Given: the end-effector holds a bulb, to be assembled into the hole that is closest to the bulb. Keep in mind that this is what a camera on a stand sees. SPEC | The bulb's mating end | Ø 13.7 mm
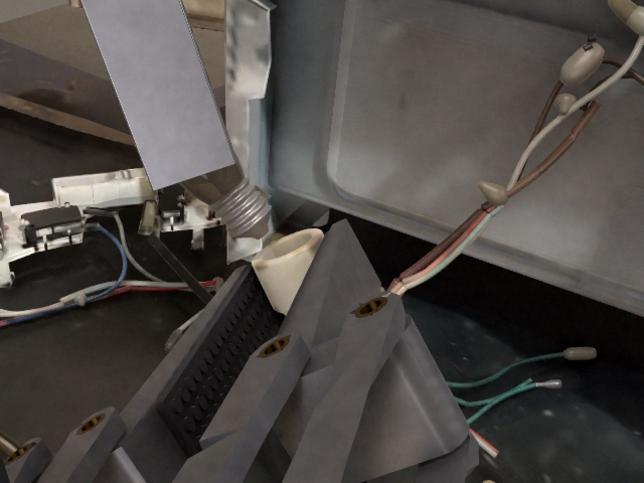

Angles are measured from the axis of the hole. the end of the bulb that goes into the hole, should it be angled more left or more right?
left

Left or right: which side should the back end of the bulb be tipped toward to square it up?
Right

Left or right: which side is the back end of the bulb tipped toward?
Left

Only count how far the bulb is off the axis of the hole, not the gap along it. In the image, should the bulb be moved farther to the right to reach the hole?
Yes

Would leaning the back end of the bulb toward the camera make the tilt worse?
No

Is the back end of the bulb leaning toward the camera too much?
No

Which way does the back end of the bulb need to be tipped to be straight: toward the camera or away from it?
The back end needs to be tipped toward the camera.
